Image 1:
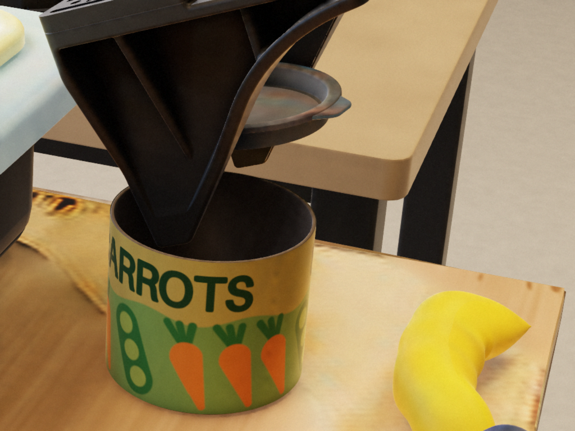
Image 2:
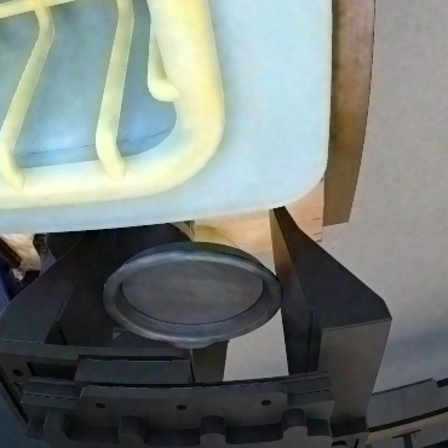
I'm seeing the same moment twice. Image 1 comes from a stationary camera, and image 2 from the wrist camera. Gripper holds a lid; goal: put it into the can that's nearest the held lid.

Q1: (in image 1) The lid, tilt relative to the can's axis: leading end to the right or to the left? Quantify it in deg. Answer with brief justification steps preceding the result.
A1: Leading end at (239, 117)
10 mm back along its center line: (237, 88)
If it were straight, that would be at (241, 89)
The difference has a component of 3.6 px to the left
At about 3.09 px/mm, that's 3.6 / 3.09 = 1.2 mm
Its back end leans asin(1.2 / 10) = 7° that way, so its leading end points to the right
So: right, 7 degrees
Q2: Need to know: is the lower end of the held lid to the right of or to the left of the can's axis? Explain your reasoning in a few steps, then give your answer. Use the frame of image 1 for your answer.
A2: Leading end at (239, 117), can at (213, 214)
Gap along the axis ≈ 20.2 mm
Pushed straight in, it lands at (235, 173)
Its miss has a component of 19.1 px to the right
Scale that way ≈ 3.1 px/mm
Offset = 19.1 / 3.1 = 6.2 mm
So: right
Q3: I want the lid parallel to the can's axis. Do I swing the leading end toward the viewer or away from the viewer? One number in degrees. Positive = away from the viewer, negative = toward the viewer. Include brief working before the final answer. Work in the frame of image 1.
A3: If it were straight, the lid would be seen about 67° from end-on
It's seen about 70° from end-on
Its back end leans 70 - 67 = 3° away from the viewer, so its leading end points toward the viewer
So: +3
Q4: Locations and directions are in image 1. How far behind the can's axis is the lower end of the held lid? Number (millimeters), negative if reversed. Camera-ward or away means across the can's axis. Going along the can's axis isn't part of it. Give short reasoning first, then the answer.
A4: Image 1: leading end at (239, 117), can at (213, 214)
Image 2: leading end at (192, 287), can at (119, 253)
Let g be the gap along the axis, d the offset away from image 1's camera, and s the offset to the right in image 1
s ≈ 6.2 mm
In image 1 it looks 31.8 mm out along the axis: 0.9 g + 0.44 d = 31.8
In image 2 it looks 28.8 mm across the axis (right is positive): 0.81 d + 0.58 s = 28.8
Solving: g = 20.1 mm, d = 31.1 mm
So: +31.1
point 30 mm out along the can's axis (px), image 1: (219, 126)
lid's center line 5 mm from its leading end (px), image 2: (192, 298)
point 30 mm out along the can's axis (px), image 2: (114, 317)
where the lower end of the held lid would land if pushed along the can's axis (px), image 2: (191, 243)
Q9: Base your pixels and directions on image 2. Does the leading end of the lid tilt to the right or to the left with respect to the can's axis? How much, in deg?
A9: right, 1 degree
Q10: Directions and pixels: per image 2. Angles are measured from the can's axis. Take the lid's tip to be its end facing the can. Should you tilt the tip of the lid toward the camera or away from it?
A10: toward
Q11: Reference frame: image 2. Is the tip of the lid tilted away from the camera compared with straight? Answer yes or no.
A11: yes
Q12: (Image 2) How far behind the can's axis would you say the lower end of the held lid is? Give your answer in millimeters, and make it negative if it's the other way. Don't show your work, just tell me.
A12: -10.5
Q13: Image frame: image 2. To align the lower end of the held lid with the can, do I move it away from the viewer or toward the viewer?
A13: away
